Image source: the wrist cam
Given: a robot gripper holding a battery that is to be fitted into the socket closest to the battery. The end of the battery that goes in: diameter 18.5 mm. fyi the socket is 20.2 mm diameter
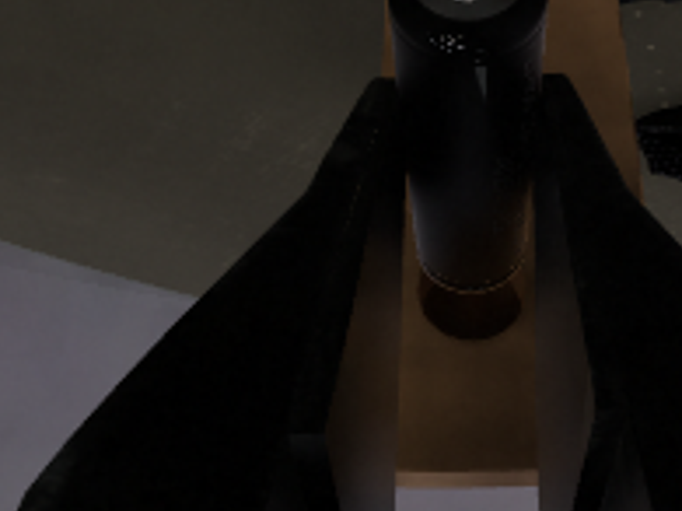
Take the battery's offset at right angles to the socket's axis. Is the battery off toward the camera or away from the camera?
away from the camera

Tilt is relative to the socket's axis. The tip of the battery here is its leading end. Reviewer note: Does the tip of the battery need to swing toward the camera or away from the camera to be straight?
The tip needs to swing 4° away from the camera.

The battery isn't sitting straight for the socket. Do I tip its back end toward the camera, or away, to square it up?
Toward
